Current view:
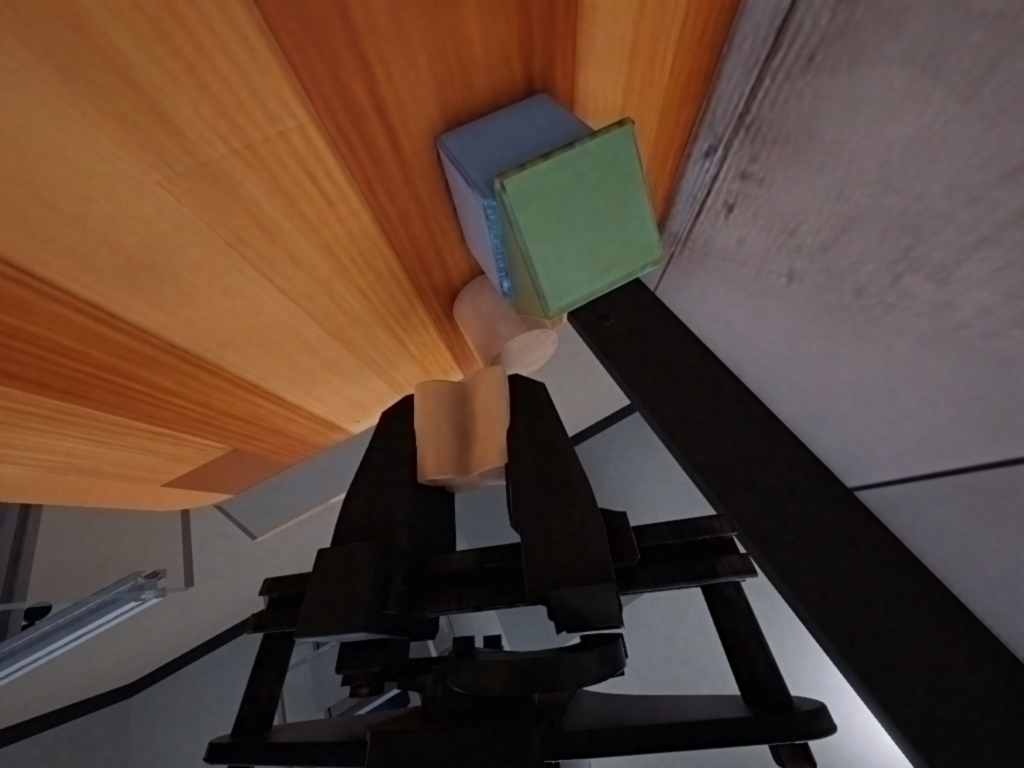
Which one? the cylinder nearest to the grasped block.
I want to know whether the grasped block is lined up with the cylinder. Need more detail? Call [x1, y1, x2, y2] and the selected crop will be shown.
[170, 130, 620, 580]
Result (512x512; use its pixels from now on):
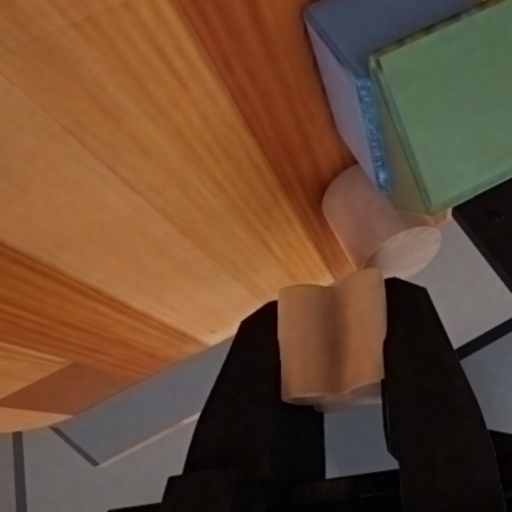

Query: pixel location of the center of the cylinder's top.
(402, 260)

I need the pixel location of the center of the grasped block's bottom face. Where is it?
(344, 298)

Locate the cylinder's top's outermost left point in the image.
(361, 283)

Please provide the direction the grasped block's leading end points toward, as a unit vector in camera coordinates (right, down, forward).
[-0.12, -0.88, 0.45]

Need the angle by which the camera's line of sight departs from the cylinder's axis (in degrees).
62.0°

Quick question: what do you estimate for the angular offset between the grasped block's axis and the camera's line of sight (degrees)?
63.9°

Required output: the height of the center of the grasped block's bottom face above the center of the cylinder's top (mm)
11 mm

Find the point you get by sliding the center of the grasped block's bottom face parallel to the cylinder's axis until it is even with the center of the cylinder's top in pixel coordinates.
(327, 266)

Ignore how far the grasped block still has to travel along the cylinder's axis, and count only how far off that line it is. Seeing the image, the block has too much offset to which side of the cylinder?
The left

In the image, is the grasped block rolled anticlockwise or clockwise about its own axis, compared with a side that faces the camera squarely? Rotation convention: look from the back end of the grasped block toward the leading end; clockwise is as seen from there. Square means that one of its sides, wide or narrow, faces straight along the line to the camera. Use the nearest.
anticlockwise

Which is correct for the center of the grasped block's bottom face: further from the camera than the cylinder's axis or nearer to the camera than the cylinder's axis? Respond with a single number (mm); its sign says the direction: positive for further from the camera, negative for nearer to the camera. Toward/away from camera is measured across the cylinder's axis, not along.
-18

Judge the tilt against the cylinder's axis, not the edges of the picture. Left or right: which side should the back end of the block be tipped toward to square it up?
Right

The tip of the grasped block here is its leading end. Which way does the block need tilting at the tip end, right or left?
Left
